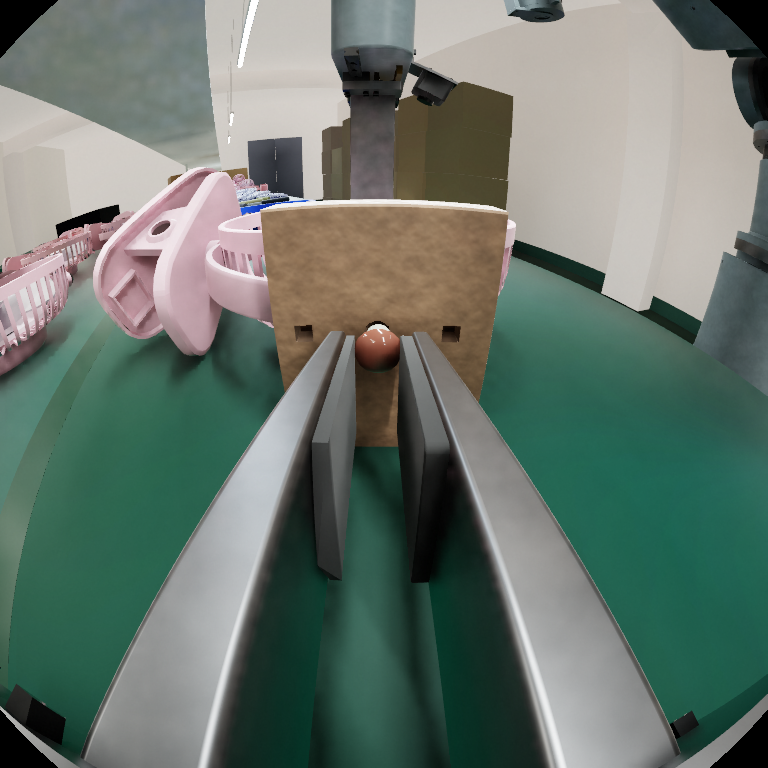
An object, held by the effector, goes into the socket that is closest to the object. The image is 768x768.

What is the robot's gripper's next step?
Move the object 1.5 mm away from the camera. Then slide it straight in.
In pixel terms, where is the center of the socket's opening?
(377, 333)
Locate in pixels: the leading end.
(378, 335)
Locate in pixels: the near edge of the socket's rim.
(377, 321)
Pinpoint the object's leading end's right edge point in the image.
(390, 335)
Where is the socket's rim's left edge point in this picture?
(363, 333)
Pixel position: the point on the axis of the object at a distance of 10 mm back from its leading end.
(378, 352)
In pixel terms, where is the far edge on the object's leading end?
(378, 345)
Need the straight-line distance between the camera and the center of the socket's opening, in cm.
10.2 cm
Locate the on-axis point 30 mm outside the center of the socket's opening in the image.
(376, 393)
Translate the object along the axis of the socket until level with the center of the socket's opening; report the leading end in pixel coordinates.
(378, 328)
